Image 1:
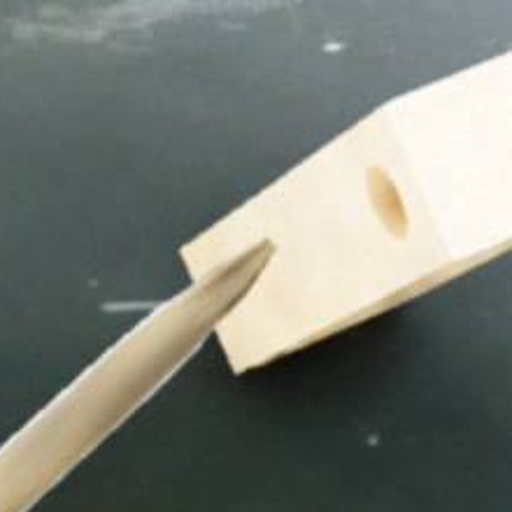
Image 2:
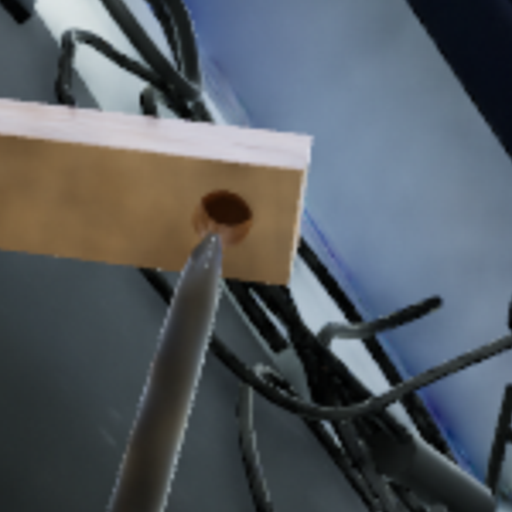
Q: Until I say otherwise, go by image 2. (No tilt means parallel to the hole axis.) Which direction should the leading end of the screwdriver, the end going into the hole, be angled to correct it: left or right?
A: left

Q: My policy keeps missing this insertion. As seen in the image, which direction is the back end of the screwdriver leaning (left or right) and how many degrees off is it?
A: Left, 3 degrees

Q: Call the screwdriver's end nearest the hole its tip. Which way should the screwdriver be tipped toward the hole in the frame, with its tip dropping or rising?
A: dropping

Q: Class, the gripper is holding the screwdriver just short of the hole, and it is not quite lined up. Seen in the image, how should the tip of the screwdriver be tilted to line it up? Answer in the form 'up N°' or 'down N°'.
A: down 18°

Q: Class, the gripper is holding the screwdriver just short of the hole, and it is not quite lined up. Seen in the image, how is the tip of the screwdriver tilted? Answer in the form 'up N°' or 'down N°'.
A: up 18°

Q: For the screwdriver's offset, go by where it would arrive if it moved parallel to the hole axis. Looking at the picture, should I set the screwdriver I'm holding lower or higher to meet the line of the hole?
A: lower

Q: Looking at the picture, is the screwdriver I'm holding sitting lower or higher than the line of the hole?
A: higher
